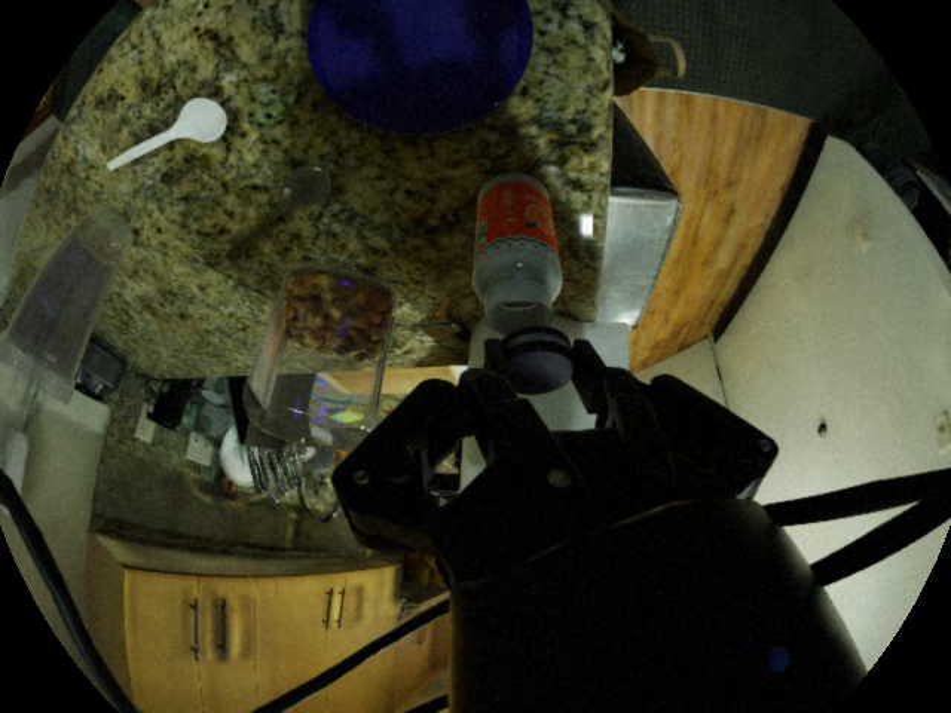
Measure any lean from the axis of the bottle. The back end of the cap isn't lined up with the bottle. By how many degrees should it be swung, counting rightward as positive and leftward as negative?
-4°
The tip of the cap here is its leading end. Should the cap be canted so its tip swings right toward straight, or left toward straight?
Right
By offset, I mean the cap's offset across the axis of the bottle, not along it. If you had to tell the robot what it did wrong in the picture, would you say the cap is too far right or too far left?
I'd say it's too far right.
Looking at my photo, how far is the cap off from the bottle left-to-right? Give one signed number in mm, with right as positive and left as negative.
+7 mm
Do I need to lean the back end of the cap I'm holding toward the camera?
No.
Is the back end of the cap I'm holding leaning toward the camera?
Yes.
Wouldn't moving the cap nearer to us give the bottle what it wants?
Yes
